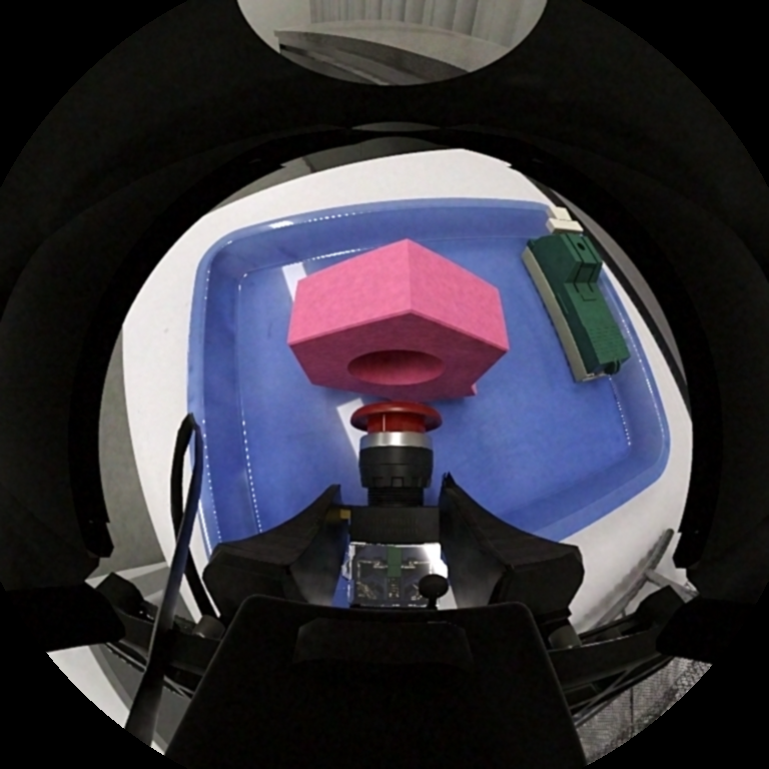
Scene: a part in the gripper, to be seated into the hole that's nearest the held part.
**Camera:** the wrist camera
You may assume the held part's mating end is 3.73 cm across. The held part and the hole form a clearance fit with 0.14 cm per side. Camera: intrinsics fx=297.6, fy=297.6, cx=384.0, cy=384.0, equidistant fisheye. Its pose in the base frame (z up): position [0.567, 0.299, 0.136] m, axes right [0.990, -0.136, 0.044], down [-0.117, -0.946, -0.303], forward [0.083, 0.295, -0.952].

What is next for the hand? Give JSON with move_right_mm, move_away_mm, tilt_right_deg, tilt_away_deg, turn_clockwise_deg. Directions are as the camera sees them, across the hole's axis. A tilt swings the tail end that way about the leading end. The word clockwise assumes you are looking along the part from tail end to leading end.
{"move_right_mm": 0.2, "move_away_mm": -5.0, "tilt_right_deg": 0, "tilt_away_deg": 5, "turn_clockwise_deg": 0}
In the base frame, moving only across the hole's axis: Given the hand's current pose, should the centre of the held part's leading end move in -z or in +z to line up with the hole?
+z
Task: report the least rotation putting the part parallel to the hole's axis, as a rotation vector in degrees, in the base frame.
[5, -1, 1]
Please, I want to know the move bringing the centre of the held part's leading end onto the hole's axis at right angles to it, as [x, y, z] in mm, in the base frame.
[-0.2, 0.0, 5.0]
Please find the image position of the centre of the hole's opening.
(396, 369)
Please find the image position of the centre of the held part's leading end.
(396, 410)
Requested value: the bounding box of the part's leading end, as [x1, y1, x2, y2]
[358, 397, 434, 420]
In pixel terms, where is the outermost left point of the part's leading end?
(358, 410)
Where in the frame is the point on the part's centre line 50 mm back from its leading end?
(395, 535)
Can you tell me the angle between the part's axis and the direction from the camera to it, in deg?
72°
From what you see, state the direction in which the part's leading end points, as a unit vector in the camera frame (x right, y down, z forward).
[0.02, -0.92, 0.39]
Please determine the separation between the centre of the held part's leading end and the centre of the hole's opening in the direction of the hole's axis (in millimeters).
15.8 mm
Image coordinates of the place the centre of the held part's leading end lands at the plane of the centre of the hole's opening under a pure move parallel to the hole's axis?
(396, 374)
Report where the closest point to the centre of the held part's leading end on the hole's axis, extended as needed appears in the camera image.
(396, 407)
